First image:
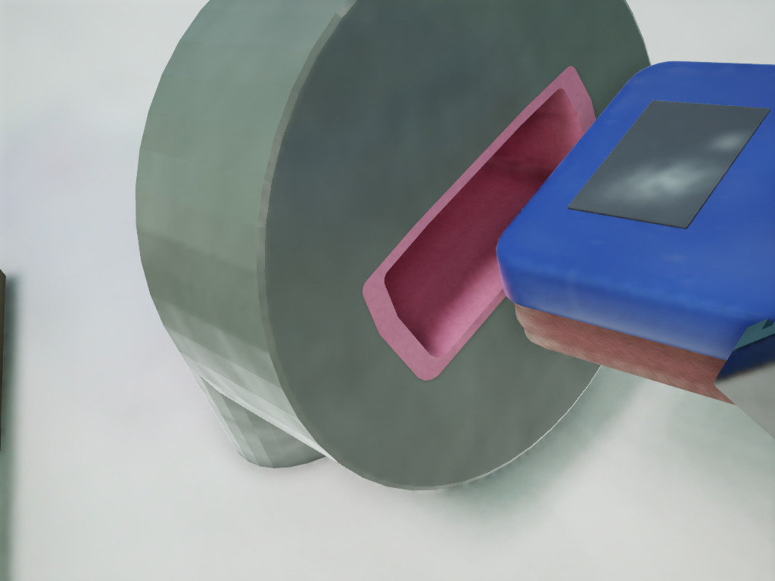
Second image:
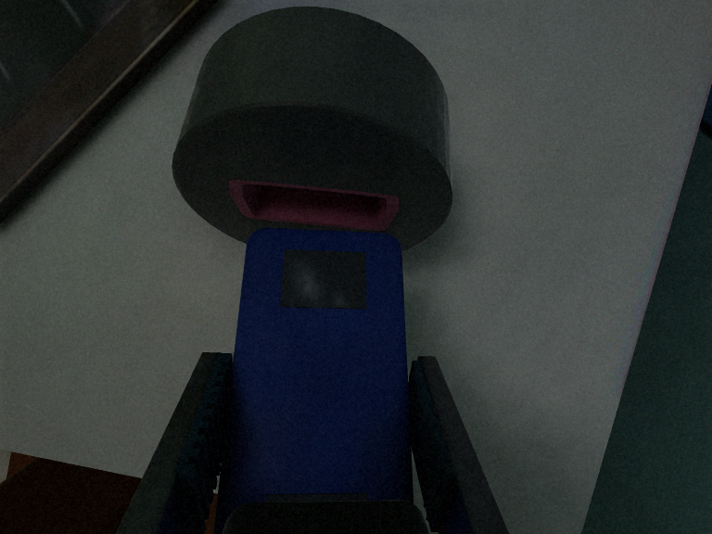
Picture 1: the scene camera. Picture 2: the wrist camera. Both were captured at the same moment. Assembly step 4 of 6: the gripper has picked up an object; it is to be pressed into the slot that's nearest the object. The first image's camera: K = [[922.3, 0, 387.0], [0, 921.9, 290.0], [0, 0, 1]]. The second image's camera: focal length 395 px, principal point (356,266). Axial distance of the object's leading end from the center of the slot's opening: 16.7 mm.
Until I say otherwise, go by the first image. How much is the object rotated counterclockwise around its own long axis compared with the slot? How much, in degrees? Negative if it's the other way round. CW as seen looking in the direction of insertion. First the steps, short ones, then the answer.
Across its leading end, its midline runs from (501,295) to (646,112)
Matched to the slot, that would run from (502,297) to (645,110)
So it's rolled about 1° clockwise
=> -1
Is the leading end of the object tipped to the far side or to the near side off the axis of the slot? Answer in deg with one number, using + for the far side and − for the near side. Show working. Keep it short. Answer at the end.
If it were straight, the object would be seen about 53° from end-on
It's seen about 57° from end-on
Its rear end leans 57 - 53 = 4° to the far side, so its leading end points to the near side
=> -4
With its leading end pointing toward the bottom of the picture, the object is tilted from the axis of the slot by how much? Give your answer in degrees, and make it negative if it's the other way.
2
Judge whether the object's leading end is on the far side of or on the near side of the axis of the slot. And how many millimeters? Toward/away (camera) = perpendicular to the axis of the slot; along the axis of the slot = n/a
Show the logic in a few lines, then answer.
The first image: leading end at (578,198), slot at (498,222)
The second image: leading end at (325,239), slot at (315,207)
Let g be the gap along the axis, d the offset away from the first image's camera, and s the offset downward in the first image
s ≈ -7.5 mm
In the first image it looks 12.6 mm out along the axis: 0.76 g + 0.65 d + 0.02 s = 12.6
In the second image it looks 5.4 mm across the axis (right is positive): 0.71 d - 0.7 s = 5.4
Solving: g = 16.6 mm, d = 0.2 mm
=> 0.2 mm to the far side
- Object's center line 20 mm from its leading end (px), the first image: (681,214)
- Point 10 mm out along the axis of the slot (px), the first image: (539,232)
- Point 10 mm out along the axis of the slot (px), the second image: (312,228)
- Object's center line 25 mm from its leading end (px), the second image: (323,302)
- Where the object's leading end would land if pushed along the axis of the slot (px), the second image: (329,202)
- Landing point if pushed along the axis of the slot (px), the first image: (508,184)
